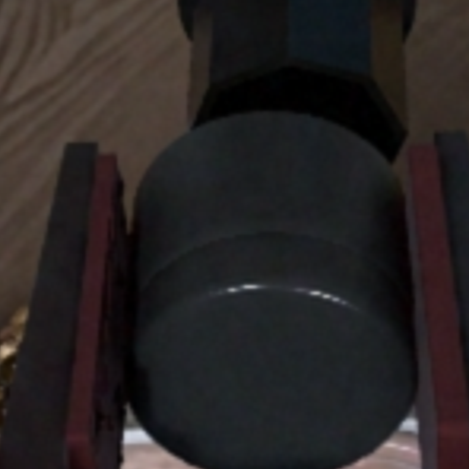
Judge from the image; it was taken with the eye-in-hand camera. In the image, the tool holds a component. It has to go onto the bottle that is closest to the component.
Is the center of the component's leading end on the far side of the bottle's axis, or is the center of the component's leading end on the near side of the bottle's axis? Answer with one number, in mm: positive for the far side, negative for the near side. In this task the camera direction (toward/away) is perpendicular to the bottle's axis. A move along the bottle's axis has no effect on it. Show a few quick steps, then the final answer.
Leading end at [270, 222], bottle at [296, 140]
Gap along the axis ≈ 10.2 mm
Pushed straight on, it lands at [271, 158]
Its miss has a component of 18.5 px to the far side
Scale that way ≈ 6.17 px/mm
Offset = 18.5 / 6.17 = 3.0 mm
=> 3.0
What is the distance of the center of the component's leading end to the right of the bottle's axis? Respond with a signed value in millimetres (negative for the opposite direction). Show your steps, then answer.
Leading end at [270, 222], bottle at [296, 140]
Gap along the axis ≈ 10.2 mm
Pushed straight on, it lands at [271, 158]
Its miss has a component of 24.3 px left
Scale that way ≈ 8.6 px/mm
Offset = 24.3 / 8.6 = 2.8 mm
=> -2.8
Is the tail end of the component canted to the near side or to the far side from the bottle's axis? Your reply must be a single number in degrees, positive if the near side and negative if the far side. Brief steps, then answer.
Leading end at [270, 222]
20 mm back along its center line: [271, 345]
If it were straight, that would be at [266, 359]
The difference has a component of 13.7 px to the near side
At about 6.05 px/mm, that's 13.7 / 6.05 = 2.3 mm
Its tail end leans asin(2.3 / 20) = 7° that way, so its leading end points to the far side
=> 7
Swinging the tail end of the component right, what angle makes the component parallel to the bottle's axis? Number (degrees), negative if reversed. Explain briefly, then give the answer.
Leading end at [270, 222]
20 mm back along its center line: [271, 345]
If it were straight, that would be at [266, 359]
The difference has a component of 4.2 px right
At about 9.53 px/mm, that's 4.2 / 9.53 = 0.4 mm
Its tail end leans asin(0.4 / 20) = 1° that way, so its leading end points left
=> -1
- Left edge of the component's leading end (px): [131, 221]
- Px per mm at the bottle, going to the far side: 6.2
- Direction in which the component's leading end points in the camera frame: [-0.02, -0.64, 0.76]
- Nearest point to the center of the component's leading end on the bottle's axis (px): [295, 204]
